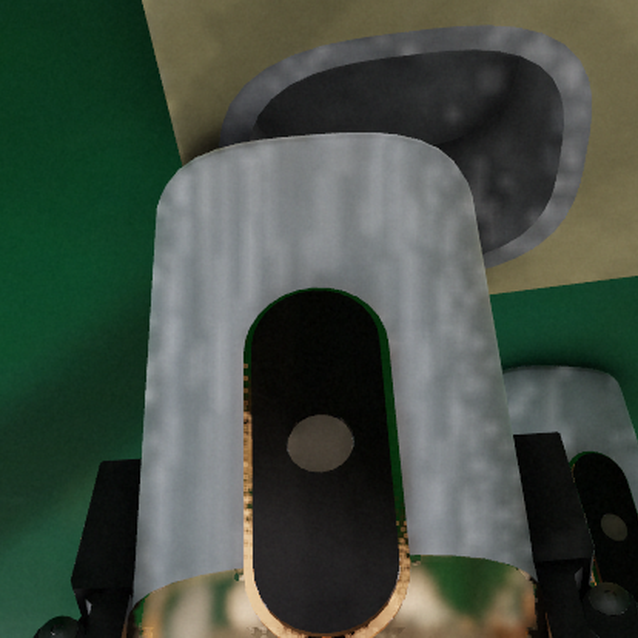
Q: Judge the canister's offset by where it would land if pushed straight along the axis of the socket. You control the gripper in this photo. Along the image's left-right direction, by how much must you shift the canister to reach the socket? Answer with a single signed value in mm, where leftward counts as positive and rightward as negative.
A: -15.7 mm
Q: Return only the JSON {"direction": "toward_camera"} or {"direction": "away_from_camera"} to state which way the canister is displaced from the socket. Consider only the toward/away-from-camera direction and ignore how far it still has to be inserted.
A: {"direction": "away_from_camera"}
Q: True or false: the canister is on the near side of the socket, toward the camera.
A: False
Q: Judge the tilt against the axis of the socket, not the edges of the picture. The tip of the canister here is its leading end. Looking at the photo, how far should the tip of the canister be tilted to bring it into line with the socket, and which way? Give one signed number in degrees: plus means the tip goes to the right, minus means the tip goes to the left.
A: -4°
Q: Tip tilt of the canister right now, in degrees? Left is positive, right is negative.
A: -4°
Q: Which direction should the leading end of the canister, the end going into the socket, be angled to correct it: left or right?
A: left
